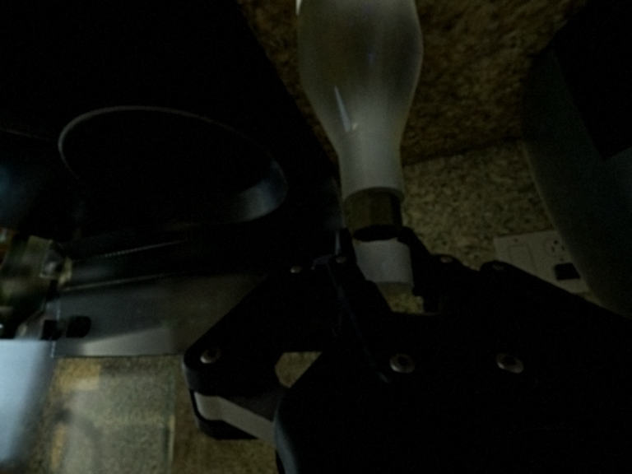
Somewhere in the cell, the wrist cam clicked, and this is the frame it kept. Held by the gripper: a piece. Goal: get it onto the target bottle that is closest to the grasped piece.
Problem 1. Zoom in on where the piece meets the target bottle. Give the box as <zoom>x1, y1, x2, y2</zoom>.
<zoom>310, 210, 420, 320</zoom>
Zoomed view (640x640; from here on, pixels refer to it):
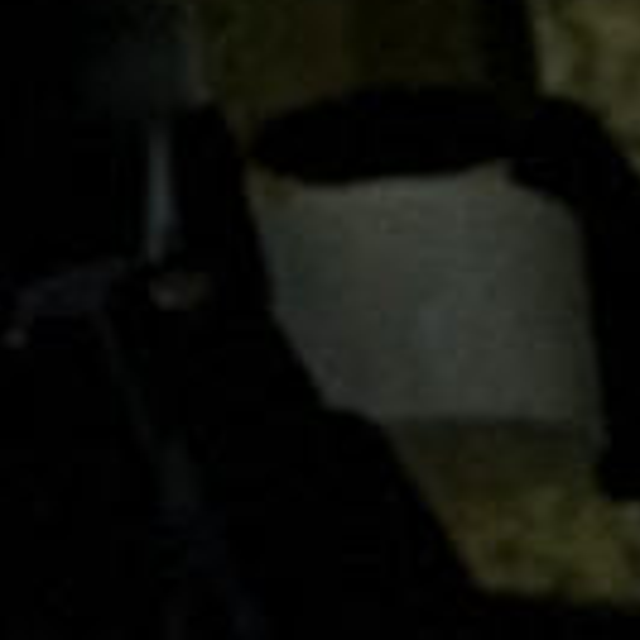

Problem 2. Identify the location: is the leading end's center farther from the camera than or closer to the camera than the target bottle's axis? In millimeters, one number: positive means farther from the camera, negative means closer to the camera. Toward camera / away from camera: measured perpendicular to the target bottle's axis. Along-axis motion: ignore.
11.3

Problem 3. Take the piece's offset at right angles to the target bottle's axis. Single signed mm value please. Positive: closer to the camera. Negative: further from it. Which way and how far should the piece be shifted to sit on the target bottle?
11.3

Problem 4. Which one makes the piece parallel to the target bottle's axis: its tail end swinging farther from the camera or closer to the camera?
Farther

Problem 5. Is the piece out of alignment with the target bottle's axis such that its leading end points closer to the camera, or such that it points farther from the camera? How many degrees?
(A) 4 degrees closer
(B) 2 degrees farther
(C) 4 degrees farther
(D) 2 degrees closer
C
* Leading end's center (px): [397, 252]
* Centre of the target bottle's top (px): [391, 139]
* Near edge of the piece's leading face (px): [389, 181]
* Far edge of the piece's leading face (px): [404, 311]
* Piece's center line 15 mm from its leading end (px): [415, 416]
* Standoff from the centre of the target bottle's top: 6.3 mm
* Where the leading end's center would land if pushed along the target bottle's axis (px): [390, 185]
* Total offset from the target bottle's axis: 11.3 mm
